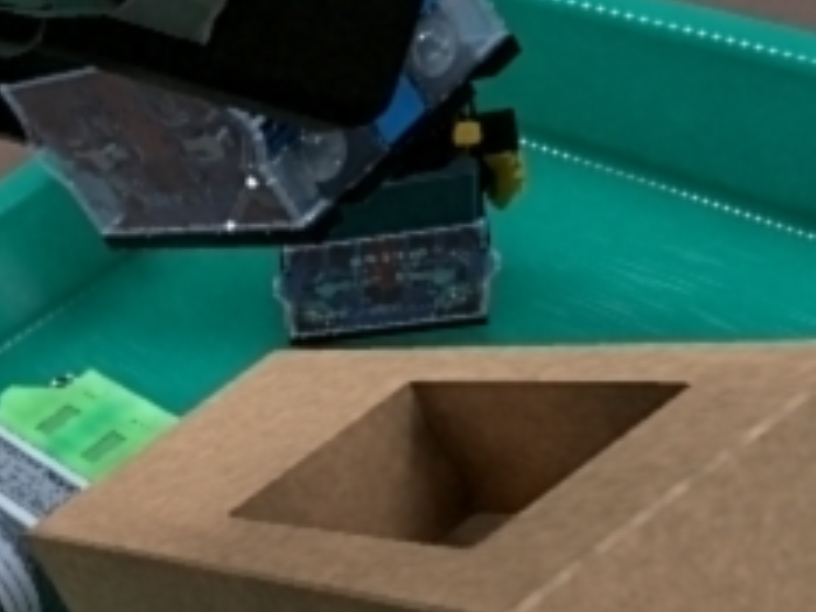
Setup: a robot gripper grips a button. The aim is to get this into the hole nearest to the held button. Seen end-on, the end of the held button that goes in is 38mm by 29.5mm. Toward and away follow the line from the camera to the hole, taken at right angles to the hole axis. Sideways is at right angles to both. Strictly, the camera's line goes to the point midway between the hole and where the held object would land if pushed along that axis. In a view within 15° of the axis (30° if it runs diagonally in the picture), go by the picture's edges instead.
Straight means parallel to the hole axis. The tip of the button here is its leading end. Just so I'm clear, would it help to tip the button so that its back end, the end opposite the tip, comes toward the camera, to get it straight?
No
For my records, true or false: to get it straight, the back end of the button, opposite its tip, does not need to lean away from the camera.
False
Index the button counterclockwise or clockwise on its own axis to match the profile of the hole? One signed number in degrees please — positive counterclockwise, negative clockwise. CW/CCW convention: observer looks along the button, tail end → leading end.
0.9
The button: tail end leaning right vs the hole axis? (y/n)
No
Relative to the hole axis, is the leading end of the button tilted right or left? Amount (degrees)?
5.0 deg right
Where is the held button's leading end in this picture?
(298, 161)
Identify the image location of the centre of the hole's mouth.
(436, 455)
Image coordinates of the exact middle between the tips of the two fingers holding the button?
(244, 45)
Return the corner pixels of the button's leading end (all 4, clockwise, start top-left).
(111, 251), (282, 89), (523, 51), (317, 247)
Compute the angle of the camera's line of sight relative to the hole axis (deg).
66.0
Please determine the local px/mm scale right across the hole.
10.1
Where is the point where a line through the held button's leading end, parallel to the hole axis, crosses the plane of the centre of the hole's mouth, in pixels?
(447, 448)
